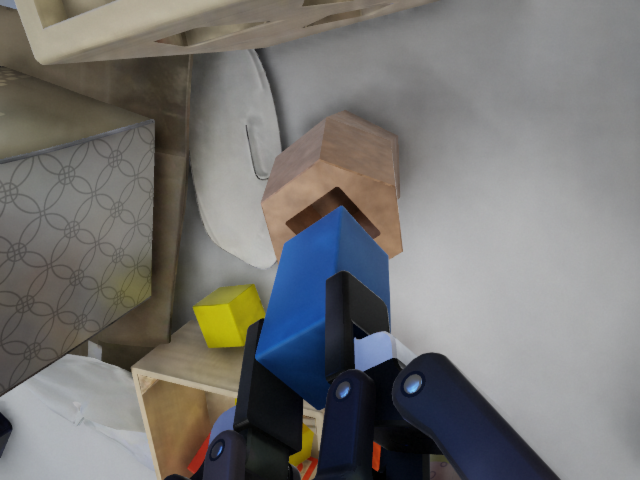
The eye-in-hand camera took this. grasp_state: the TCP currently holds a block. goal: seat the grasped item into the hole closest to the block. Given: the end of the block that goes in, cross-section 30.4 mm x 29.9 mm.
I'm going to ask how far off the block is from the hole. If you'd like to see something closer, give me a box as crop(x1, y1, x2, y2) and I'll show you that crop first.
crop(230, 50, 490, 310)
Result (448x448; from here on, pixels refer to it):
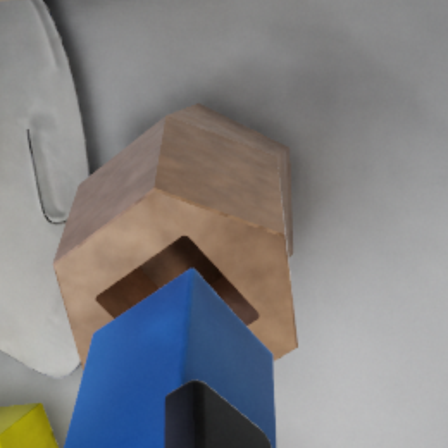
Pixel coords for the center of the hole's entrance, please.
(177, 307)
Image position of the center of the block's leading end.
(183, 344)
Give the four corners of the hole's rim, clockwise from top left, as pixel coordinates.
(93, 298), (185, 232), (262, 317), (171, 375)
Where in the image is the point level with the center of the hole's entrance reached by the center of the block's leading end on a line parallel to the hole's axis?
(188, 279)
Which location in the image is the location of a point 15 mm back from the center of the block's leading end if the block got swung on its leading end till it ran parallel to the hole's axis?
(180, 384)
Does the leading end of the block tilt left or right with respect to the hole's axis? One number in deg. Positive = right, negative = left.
0.5
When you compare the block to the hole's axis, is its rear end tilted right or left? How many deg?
Left, 0.5 degrees
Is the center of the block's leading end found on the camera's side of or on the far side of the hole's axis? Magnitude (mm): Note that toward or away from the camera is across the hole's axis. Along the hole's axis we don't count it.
Camera's side, 8.9 mm
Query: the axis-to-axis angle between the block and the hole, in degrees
1.1 degrees
